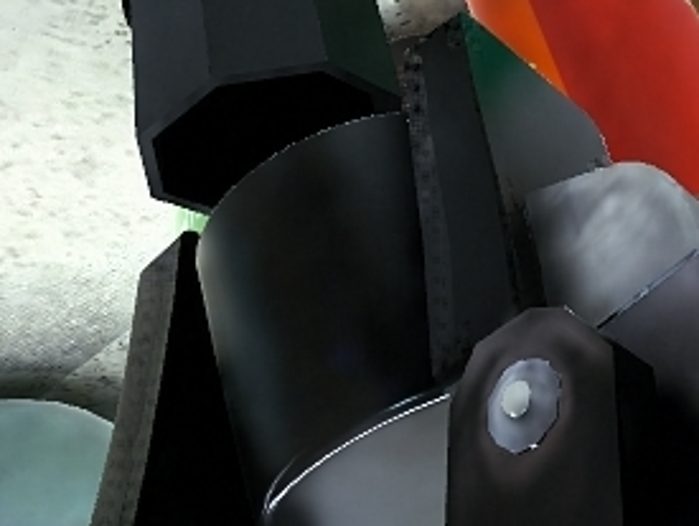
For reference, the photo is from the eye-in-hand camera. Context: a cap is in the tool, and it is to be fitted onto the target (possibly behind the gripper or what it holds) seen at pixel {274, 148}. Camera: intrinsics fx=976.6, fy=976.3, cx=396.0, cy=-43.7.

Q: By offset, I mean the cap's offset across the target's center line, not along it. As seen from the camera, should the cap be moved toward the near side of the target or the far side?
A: near
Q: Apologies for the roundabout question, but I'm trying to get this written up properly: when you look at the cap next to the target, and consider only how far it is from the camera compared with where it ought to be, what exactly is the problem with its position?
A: It's too far from the camera
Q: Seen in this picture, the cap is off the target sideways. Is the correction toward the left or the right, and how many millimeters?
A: Toward the left, 7.4 mm
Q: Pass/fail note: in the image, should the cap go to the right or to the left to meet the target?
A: To the left
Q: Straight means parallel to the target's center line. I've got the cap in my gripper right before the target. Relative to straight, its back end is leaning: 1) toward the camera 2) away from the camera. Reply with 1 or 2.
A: 1
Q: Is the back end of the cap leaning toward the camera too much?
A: Yes
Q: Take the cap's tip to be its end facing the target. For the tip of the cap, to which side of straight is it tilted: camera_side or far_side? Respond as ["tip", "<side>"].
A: ["tip", "far_side"]
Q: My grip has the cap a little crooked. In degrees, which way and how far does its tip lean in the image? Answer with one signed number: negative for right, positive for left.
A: 5°
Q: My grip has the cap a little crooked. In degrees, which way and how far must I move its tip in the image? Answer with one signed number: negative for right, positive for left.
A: -5°
